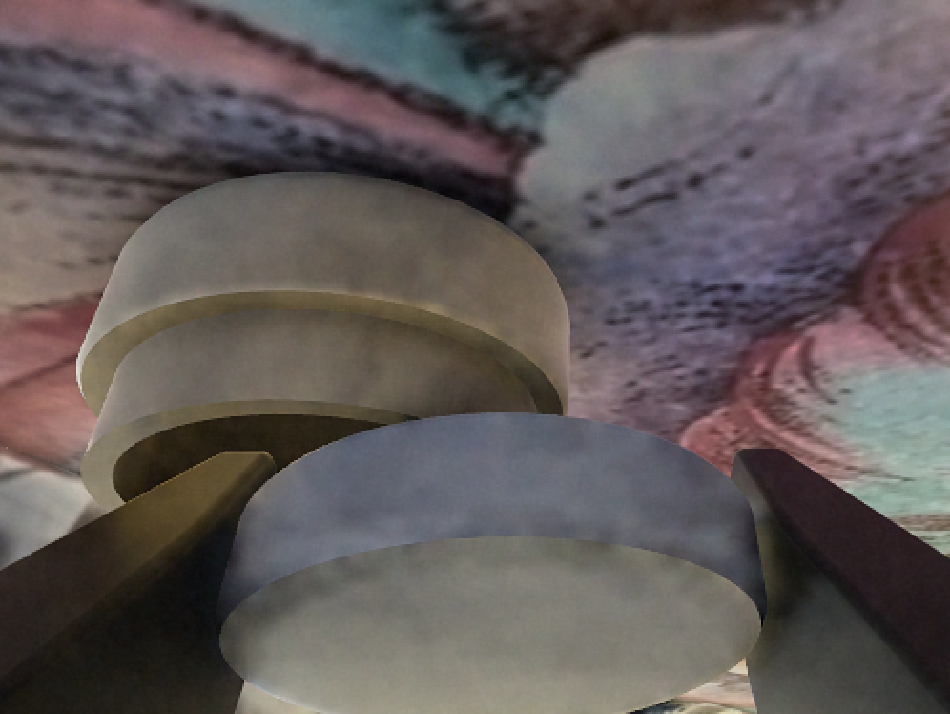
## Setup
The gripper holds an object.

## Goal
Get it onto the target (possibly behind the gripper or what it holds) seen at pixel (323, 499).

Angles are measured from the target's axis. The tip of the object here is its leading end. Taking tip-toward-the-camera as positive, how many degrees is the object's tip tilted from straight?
-5.5 degrees
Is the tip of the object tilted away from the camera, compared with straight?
Yes
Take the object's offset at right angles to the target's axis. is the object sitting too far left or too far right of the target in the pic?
too far right
